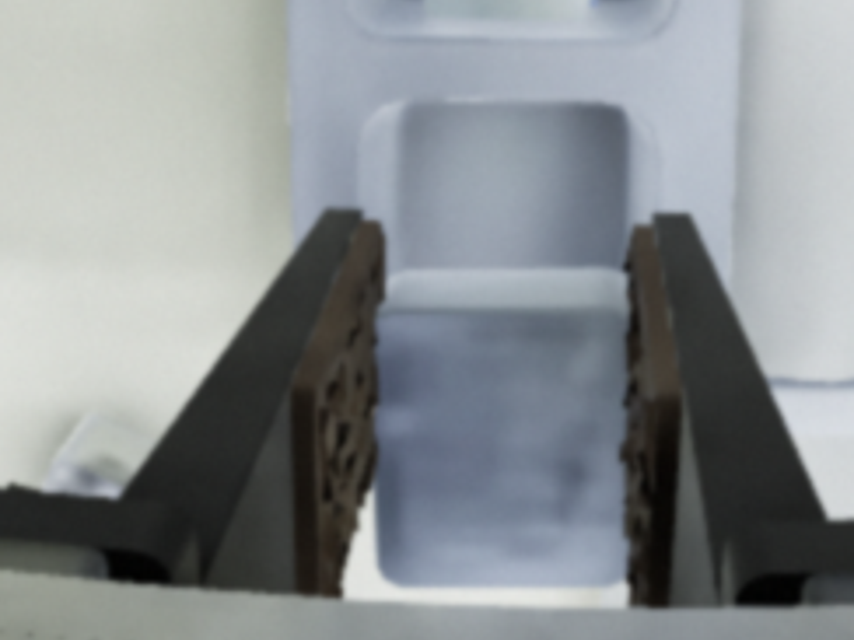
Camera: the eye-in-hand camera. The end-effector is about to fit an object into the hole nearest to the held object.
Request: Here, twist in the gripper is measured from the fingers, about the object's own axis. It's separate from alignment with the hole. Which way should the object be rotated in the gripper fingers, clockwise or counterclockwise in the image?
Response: Clockwise

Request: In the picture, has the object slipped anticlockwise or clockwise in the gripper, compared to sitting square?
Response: anticlockwise

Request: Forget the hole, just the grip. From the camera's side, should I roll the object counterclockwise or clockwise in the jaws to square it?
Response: clockwise

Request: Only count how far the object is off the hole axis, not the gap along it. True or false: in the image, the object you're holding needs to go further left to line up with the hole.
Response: True

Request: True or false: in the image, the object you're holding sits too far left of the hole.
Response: False

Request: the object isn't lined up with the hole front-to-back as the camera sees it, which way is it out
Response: back, away from the camera

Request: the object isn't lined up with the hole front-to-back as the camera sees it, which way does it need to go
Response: forward, toward the camera

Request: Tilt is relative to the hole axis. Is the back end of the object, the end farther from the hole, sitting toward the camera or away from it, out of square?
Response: Toward the camera
